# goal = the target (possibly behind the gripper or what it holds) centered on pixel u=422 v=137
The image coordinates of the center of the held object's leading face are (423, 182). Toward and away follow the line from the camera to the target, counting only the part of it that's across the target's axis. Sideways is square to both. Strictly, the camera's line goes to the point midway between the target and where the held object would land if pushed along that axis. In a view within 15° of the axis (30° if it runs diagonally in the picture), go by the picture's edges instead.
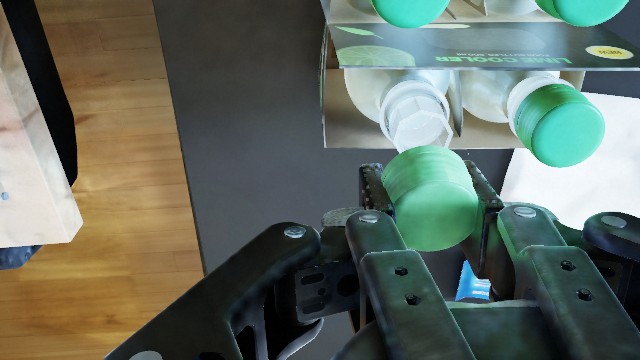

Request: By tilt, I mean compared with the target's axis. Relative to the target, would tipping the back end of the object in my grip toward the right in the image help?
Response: Yes

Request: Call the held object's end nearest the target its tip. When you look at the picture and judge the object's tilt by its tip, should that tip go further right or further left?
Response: The tip should go further left.

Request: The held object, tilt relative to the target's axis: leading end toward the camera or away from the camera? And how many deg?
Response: Toward, 6 deg

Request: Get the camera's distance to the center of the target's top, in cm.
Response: 18.7 cm

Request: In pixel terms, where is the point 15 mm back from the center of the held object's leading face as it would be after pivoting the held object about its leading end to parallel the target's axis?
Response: (432, 209)

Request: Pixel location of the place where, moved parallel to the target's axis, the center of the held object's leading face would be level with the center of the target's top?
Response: (408, 138)
